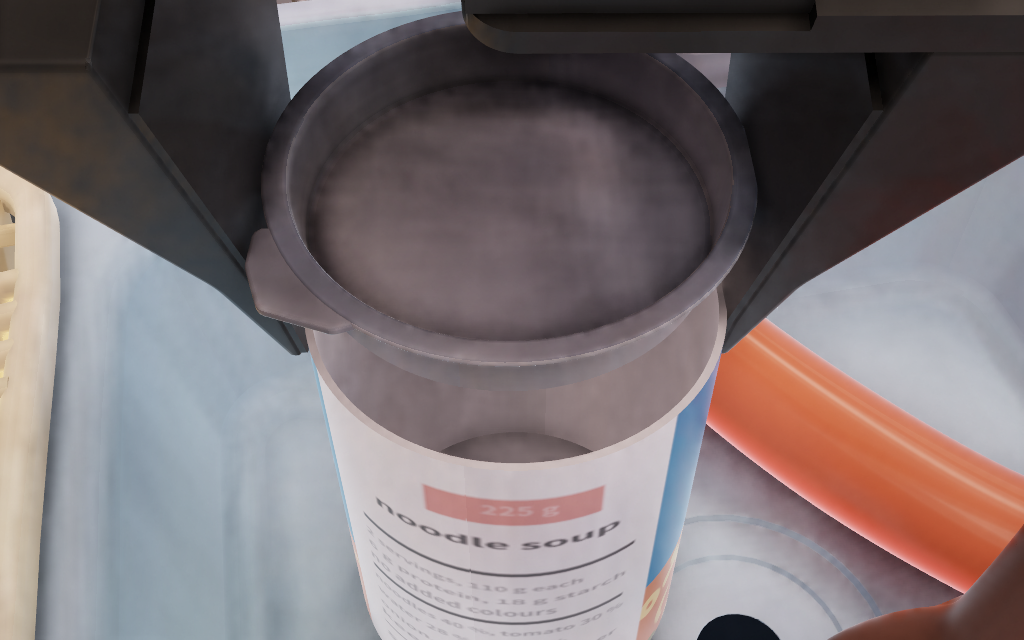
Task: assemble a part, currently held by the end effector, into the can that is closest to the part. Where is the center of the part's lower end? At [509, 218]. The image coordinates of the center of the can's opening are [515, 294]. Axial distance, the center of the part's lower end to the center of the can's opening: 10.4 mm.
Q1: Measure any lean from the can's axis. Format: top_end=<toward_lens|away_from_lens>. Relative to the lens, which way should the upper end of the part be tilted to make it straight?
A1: top_end=away_from_lens

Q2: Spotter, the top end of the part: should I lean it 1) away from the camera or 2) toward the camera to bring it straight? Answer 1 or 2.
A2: 1

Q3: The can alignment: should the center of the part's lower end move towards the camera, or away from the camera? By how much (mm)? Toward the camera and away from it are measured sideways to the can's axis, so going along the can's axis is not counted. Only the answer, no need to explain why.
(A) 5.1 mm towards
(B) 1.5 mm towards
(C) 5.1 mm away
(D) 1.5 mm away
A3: A

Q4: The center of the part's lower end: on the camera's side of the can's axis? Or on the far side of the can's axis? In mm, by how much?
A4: far side, 5.1 mm

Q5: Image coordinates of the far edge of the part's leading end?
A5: [509, 82]

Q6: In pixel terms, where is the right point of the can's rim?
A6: [719, 293]

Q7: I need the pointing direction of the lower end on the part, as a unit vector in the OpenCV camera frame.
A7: [0.00, 0.60, 0.80]

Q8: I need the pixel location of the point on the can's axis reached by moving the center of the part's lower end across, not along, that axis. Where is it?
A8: [515, 243]

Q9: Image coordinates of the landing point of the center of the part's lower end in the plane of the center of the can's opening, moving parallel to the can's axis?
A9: [510, 269]
